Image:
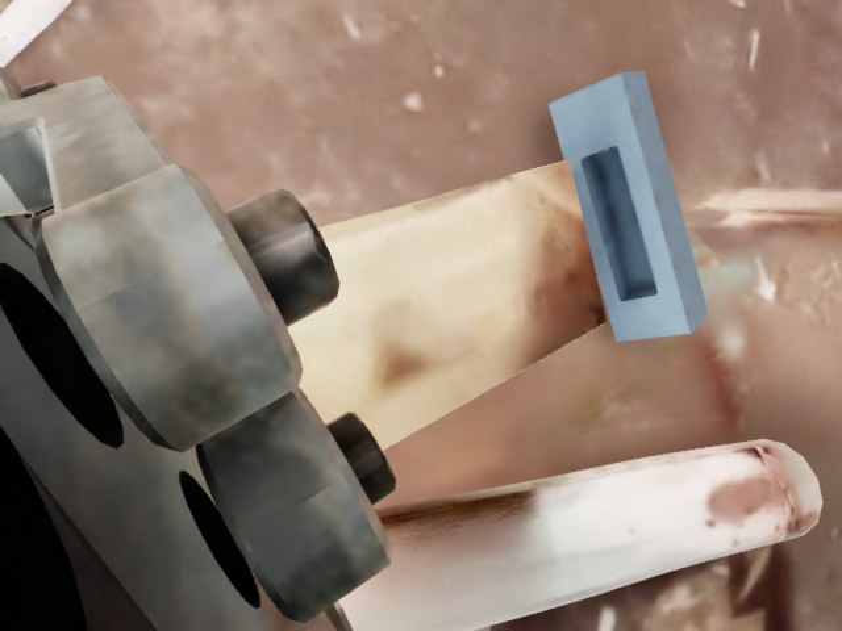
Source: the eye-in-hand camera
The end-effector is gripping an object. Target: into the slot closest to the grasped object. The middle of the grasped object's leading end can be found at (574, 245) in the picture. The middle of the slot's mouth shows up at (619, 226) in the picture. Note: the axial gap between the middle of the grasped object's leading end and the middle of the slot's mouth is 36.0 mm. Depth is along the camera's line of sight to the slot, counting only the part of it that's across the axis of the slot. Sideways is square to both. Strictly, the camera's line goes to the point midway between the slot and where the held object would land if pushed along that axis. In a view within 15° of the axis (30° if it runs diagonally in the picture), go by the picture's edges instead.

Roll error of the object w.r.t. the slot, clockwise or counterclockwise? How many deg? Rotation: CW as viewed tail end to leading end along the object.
1 deg clockwise

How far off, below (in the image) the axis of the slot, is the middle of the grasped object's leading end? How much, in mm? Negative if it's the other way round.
-2

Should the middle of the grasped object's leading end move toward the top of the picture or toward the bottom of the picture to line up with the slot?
down

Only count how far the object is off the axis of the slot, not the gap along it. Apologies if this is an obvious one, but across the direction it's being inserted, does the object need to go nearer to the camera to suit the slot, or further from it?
nearer

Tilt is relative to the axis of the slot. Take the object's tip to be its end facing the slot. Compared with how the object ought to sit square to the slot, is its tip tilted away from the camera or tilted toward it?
Toward it

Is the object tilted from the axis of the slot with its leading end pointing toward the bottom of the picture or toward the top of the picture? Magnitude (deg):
4 deg down

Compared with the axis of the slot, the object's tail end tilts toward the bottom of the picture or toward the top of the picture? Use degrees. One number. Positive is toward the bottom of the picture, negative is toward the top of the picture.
-4
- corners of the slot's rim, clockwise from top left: (579, 158), (617, 144), (659, 295), (620, 301)
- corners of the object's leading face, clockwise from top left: (538, 169), (570, 159), (610, 321), (577, 324)
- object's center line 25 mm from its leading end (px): (531, 261)
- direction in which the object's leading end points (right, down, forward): [0.72, -0.29, 0.63]
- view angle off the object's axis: 36 deg
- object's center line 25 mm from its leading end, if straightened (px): (541, 262)
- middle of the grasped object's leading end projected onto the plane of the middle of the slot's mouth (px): (613, 224)
